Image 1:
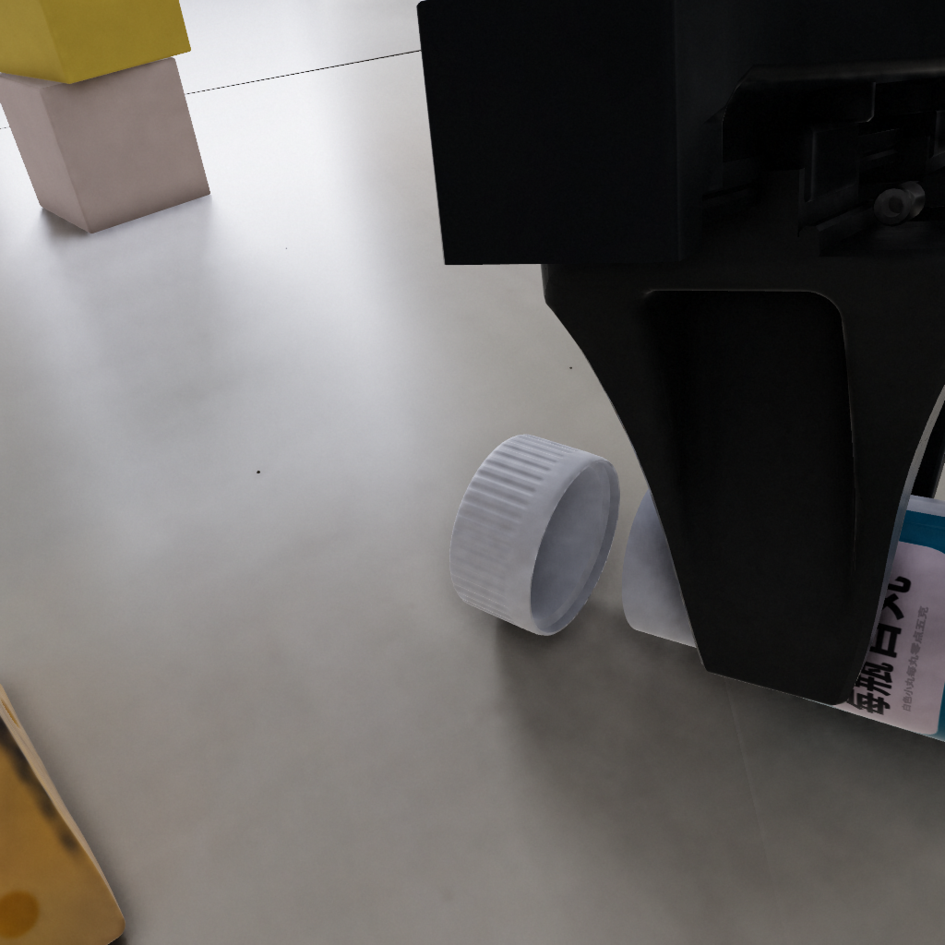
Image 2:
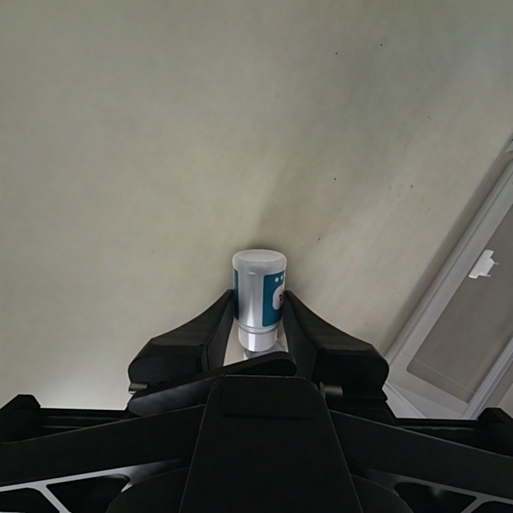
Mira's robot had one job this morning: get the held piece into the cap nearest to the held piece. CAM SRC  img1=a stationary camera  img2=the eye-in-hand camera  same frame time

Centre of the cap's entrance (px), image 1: (577, 548)
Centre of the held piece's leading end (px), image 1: (657, 550)
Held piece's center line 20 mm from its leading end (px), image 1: (764, 575)
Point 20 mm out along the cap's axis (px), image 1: (675, 584)
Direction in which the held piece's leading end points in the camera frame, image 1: [-0.82, -0.18, 0.54]
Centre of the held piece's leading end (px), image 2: (257, 335)
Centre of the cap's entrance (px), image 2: (265, 348)
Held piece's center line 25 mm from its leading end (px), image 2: (258, 308)
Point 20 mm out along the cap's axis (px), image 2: (265, 326)
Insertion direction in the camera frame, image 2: [-0.02, 0.99, 0.16]
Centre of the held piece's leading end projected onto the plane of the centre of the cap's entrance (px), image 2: (257, 349)
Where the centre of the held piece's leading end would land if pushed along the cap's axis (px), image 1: (594, 527)
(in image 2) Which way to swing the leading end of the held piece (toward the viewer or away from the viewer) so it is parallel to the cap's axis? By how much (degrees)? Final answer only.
7 degrees toward
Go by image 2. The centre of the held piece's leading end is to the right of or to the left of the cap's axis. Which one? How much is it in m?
0.007 m left
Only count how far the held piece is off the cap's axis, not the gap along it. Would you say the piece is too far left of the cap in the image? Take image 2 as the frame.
Yes
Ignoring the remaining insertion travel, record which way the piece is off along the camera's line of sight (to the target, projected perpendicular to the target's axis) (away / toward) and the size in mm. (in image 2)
Toward, 2 mm
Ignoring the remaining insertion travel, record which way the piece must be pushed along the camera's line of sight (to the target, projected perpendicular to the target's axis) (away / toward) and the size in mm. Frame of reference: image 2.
Away, 2 mm
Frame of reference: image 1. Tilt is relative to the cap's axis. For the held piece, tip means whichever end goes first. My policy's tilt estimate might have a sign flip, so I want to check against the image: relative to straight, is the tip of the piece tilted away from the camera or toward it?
The tip is tilted away from the camera.
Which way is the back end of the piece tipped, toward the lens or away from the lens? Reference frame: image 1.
Toward the lens
